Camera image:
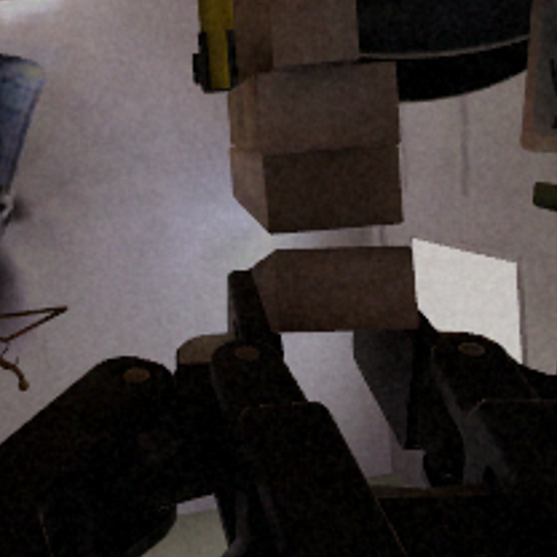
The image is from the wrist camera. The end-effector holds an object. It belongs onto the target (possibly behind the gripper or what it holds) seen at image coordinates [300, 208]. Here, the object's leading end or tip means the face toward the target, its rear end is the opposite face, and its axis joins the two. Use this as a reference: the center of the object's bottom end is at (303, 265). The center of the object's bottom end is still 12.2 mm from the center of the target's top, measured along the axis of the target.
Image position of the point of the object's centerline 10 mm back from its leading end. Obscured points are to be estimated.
(306, 310)

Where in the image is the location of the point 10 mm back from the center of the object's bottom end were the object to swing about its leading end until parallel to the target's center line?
(306, 309)

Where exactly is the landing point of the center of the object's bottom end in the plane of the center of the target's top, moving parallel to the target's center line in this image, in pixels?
(299, 211)

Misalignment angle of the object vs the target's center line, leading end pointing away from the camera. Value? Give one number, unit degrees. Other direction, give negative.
16

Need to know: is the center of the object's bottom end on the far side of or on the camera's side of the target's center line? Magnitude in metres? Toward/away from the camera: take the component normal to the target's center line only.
Hard to tell from this view: probably between 0.0140 m to the camera's side and 0.0080 m to the far side. A closer look or another angle would help.
